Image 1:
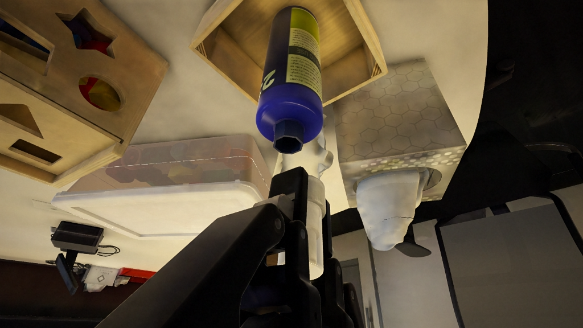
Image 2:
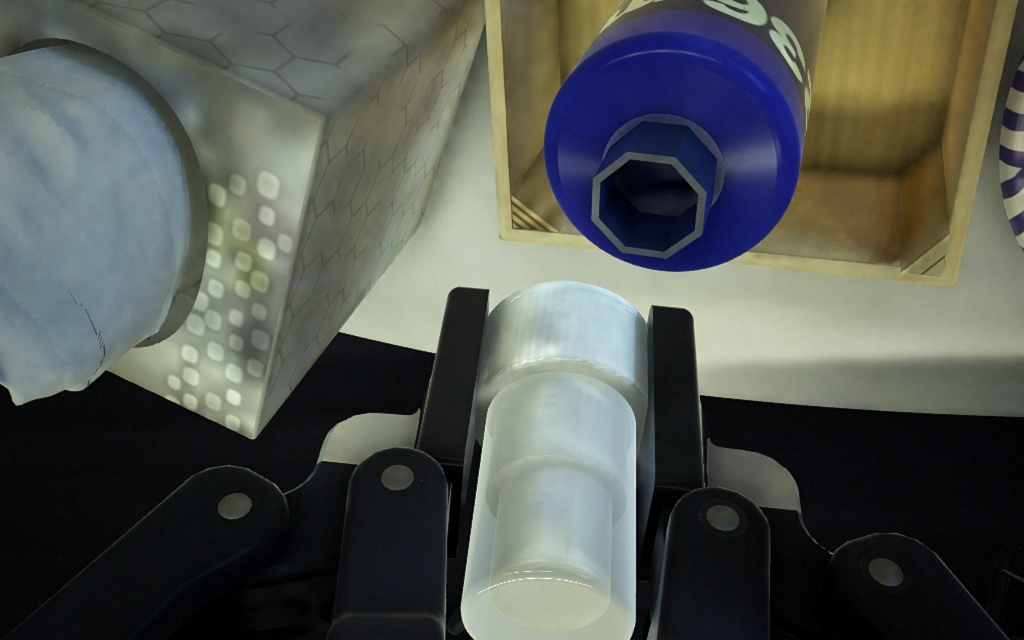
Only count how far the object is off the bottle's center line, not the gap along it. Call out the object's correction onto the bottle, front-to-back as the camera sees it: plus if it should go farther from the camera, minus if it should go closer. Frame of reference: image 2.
-10 mm
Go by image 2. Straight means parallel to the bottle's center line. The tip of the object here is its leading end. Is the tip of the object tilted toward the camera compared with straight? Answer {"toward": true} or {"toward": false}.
{"toward": true}
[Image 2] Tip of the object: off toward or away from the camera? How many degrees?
Toward, 3°
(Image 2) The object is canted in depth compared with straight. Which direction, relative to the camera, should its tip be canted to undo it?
Away from the camera
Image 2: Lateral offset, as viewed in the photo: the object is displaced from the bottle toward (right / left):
Left
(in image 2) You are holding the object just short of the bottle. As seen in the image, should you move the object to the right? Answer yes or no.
Yes
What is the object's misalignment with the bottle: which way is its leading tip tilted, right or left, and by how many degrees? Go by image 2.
Left, 13 degrees
